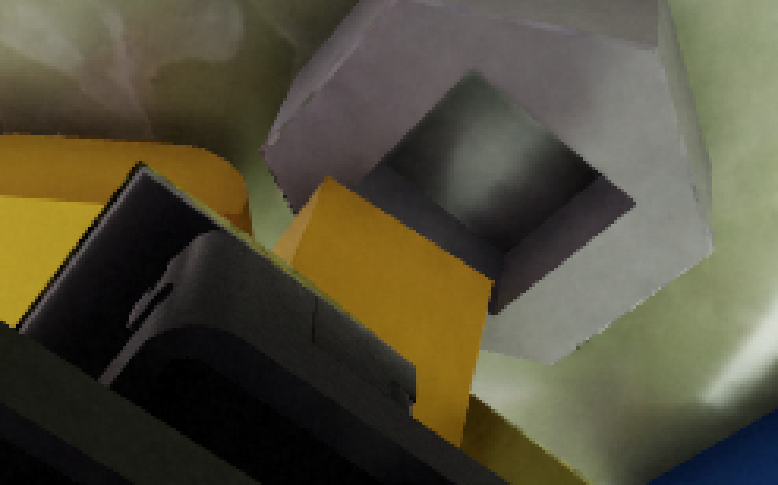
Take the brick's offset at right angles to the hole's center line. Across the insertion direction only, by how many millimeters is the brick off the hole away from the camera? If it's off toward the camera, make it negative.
+21 mm
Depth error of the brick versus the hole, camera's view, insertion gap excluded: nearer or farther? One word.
farther
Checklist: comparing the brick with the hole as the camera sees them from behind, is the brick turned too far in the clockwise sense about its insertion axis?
No
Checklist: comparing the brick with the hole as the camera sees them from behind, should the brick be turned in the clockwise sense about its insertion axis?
Yes
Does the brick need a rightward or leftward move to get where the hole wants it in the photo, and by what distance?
Rightward, 15 mm
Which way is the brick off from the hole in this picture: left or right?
left
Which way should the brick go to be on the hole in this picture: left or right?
right
